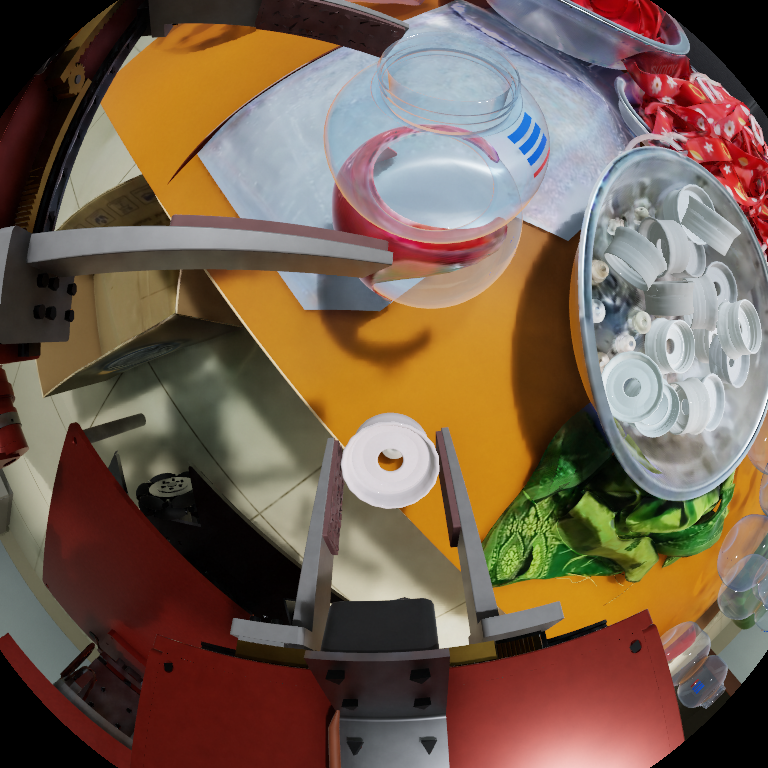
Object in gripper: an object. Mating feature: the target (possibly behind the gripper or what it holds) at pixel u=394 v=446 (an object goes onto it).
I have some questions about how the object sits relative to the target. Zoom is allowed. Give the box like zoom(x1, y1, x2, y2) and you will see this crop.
zoom(350, 380, 470, 500)
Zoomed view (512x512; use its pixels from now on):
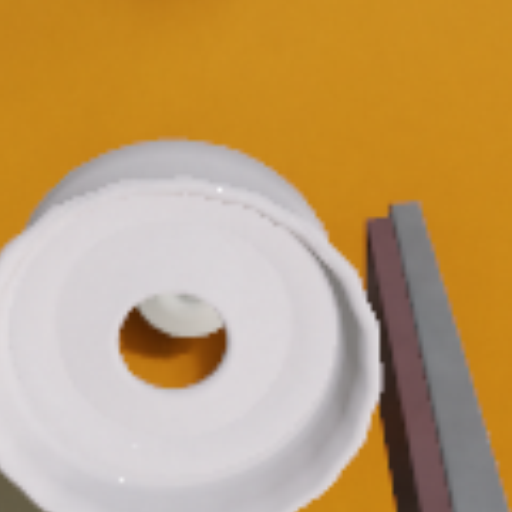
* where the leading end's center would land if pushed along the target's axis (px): [179, 238]
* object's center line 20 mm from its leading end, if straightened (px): [167, 348]
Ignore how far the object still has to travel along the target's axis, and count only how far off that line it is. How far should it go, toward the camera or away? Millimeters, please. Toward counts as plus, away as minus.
-7.1 mm
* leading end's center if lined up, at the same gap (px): [183, 347]
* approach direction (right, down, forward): [0.05, -0.11, 0.99]
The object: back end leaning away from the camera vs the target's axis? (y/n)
yes
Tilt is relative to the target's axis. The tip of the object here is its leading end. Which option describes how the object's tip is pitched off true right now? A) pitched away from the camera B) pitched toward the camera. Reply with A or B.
B
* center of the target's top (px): [187, 285]
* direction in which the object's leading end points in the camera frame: [0.03, -0.21, 0.98]
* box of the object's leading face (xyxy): [10, 139, 336, 436]
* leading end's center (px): [173, 294]
